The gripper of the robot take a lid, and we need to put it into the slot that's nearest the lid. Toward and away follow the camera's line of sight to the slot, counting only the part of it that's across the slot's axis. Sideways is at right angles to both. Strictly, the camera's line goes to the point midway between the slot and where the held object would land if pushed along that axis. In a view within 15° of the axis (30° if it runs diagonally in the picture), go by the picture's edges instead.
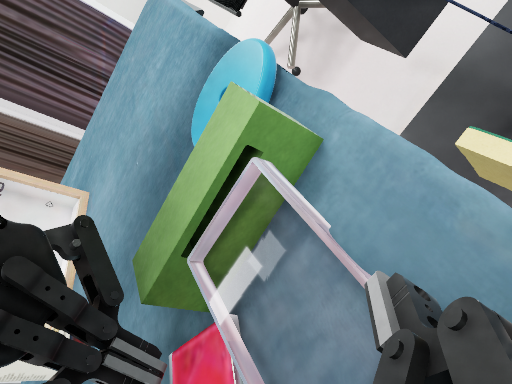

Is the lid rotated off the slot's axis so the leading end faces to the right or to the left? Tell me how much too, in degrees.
left, 1 degree
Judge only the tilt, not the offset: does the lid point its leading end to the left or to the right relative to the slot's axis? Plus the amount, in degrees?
left, 1 degree
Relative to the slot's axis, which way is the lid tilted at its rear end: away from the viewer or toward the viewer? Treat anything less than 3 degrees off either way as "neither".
away
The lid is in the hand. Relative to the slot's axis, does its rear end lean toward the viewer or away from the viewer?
away
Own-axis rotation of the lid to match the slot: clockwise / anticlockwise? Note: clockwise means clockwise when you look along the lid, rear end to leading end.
clockwise
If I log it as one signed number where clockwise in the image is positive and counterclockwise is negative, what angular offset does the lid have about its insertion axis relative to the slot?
-2°
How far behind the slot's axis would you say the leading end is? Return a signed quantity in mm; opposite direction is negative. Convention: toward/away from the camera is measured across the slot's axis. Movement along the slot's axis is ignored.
+1.6
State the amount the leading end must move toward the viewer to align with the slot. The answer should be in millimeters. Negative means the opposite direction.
+1.6
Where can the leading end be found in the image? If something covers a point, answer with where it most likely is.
[224, 211]
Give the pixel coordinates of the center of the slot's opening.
[220, 205]
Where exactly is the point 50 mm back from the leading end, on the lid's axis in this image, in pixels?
[264, 272]
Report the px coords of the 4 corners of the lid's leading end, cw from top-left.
[251, 154], [266, 160], [201, 260], [185, 259]
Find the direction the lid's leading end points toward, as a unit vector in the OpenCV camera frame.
[-0.47, -0.59, 0.66]
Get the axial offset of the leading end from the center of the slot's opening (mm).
4.9 mm
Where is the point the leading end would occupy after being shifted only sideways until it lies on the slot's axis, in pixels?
[223, 210]
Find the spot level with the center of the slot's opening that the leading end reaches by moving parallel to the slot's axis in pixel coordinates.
[221, 207]
